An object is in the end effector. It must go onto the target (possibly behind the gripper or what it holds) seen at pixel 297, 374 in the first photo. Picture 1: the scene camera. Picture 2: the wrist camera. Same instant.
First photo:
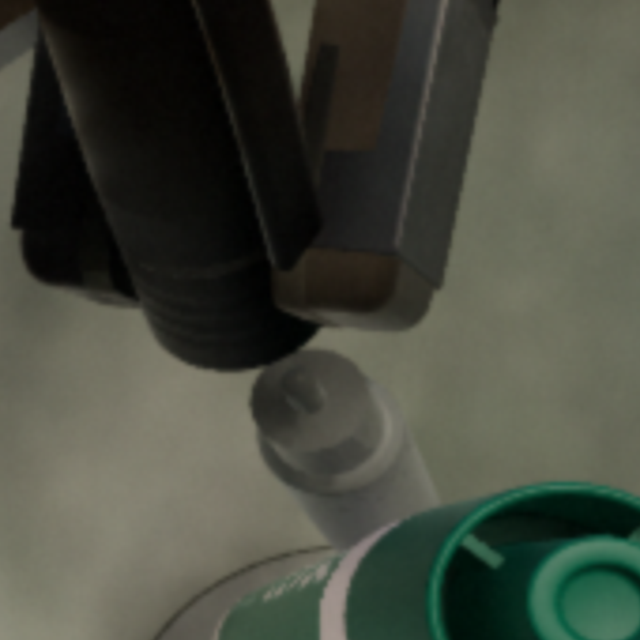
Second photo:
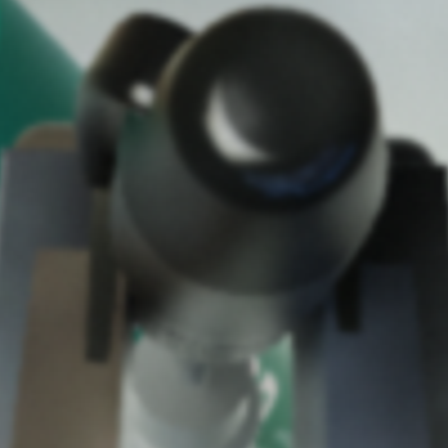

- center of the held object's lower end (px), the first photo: x=236, y=295
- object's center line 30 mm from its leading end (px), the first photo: x=159, y=40
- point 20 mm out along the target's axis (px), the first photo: x=277, y=229
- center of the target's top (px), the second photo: x=193, y=349
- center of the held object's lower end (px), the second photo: x=216, y=259
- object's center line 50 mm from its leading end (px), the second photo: x=270, y=99
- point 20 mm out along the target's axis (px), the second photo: x=191, y=358
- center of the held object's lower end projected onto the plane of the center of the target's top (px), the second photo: x=214, y=265
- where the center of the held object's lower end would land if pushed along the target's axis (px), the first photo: x=261, y=433
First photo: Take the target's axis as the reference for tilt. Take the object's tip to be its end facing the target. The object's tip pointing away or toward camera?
away
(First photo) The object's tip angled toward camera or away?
away
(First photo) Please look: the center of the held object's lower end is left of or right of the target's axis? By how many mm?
left, 3 mm
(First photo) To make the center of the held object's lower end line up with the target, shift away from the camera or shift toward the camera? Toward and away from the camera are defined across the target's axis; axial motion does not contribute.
away
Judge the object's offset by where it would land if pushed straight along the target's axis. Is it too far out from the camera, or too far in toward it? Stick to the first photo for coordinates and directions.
Too far in toward the camera, 5 mm.
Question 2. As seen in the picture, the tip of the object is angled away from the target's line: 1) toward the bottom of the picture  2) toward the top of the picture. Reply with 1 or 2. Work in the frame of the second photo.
1
